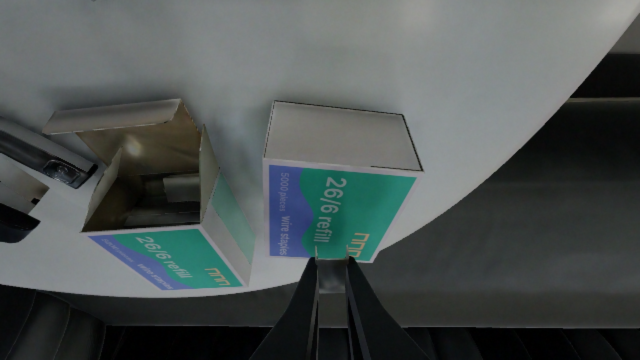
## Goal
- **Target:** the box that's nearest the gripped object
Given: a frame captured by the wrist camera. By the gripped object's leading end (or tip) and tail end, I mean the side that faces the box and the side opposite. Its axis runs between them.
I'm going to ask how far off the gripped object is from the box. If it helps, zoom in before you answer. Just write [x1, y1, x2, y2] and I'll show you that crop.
[200, 60, 500, 360]
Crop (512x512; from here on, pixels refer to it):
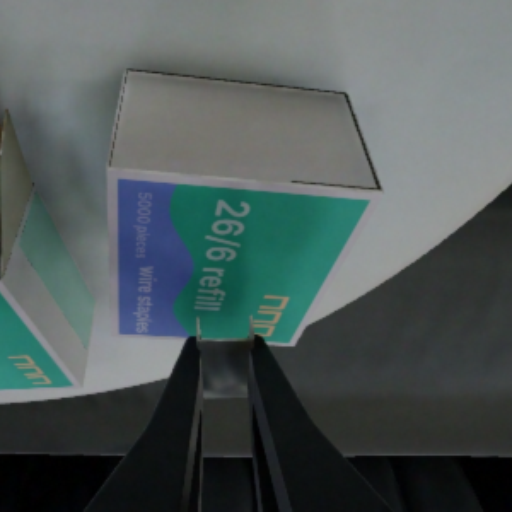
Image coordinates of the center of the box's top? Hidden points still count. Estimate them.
(222, 278)
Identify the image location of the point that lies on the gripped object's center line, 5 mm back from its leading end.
(225, 368)
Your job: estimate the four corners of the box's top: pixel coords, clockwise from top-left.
(104, 167), (387, 192), (295, 347), (109, 337)
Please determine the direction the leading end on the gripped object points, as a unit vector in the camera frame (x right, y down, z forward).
[-0.01, -0.72, 0.70]
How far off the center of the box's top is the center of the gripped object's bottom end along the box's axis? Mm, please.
10.6 mm
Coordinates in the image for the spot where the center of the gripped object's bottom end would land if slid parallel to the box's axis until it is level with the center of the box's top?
(223, 309)
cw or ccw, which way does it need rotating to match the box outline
cw
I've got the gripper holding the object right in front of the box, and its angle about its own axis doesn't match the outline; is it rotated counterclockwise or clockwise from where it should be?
It's rotated 9.2° counterclockwise from where it should be.
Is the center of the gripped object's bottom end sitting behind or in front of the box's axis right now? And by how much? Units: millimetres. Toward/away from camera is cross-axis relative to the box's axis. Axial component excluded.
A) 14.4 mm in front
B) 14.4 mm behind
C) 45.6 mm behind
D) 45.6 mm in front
B
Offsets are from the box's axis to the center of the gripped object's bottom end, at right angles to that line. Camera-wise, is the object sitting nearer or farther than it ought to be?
farther
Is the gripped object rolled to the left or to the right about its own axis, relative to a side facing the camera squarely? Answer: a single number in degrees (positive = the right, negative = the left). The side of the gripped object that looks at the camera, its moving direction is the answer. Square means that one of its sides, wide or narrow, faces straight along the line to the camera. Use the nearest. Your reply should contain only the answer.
1.2
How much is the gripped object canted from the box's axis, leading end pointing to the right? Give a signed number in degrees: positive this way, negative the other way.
-0.4
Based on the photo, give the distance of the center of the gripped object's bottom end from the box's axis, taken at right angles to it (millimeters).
14.4
